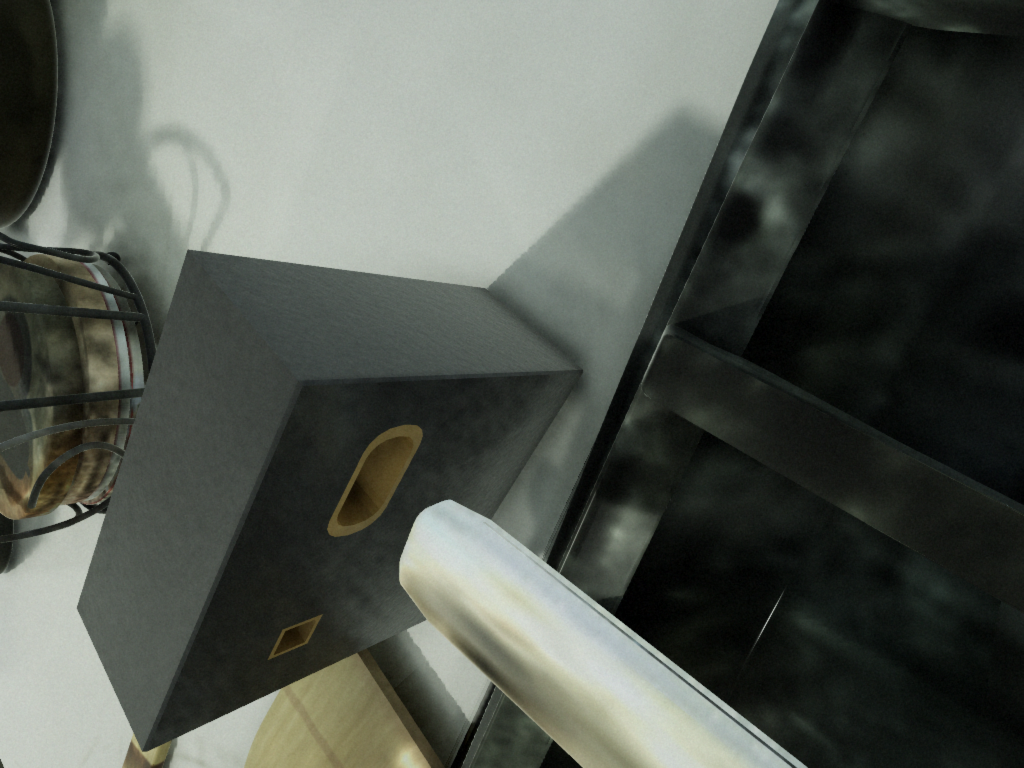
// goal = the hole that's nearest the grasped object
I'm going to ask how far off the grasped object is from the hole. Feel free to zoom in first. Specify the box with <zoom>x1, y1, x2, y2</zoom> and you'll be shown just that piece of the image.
<zoom>240, 198, 810, 768</zoom>
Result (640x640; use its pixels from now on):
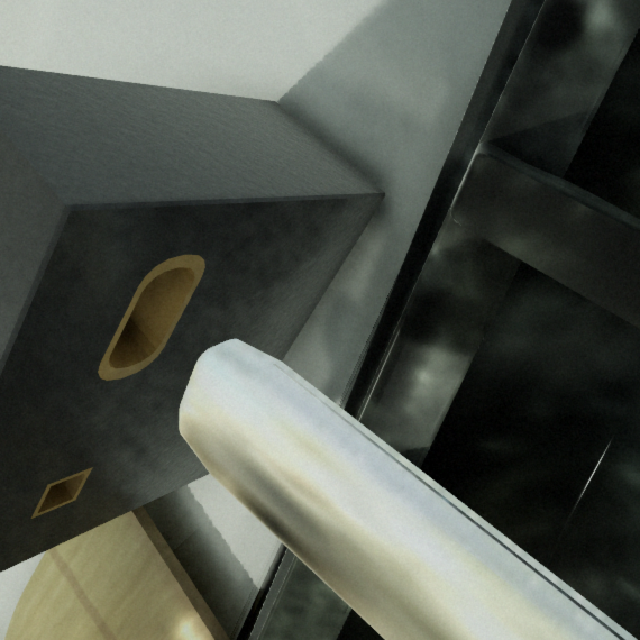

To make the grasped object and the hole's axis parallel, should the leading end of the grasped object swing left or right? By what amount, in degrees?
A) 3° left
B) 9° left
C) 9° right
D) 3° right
C

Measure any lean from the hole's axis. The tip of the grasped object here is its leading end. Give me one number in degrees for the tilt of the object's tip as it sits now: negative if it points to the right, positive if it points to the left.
+9°

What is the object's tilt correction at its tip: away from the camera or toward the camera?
The tip needs 3° toward the camera.

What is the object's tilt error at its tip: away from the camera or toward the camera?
The tip is off by 3° away from the camera.

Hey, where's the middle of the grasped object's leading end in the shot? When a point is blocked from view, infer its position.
(200, 379)

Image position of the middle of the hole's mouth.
(152, 319)

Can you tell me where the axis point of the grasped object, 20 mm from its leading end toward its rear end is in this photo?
(303, 465)

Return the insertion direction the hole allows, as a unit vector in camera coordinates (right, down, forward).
[-0.66, -0.60, 0.46]

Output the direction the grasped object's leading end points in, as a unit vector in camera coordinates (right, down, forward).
[-0.75, -0.47, 0.46]

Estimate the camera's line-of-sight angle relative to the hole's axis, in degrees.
61°

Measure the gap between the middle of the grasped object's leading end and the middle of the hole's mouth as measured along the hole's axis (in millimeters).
13 mm

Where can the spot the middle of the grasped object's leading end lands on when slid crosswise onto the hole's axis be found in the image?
(201, 378)

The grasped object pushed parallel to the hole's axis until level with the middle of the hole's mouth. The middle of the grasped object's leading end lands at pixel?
(151, 320)

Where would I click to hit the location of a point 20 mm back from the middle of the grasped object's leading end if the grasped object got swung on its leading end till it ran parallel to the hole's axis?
(288, 485)
